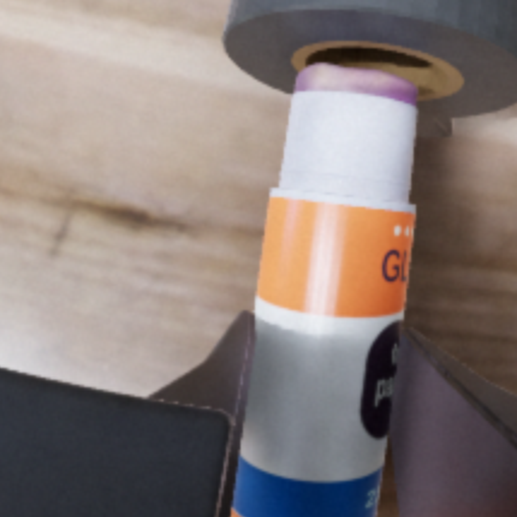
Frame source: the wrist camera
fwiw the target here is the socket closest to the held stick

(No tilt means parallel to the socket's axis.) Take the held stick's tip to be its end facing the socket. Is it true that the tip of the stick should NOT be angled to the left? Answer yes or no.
yes

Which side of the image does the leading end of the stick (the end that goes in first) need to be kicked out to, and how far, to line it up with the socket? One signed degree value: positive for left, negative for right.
-2°

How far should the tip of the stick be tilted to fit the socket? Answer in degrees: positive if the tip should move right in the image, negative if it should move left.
+2°

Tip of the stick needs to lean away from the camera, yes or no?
Yes

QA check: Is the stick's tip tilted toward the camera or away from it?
The tip is tilted 8° toward the camera.

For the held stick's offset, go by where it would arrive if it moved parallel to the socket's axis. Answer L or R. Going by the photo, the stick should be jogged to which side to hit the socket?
R

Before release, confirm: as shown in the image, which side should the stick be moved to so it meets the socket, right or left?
Right

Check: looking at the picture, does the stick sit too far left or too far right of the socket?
Too far left
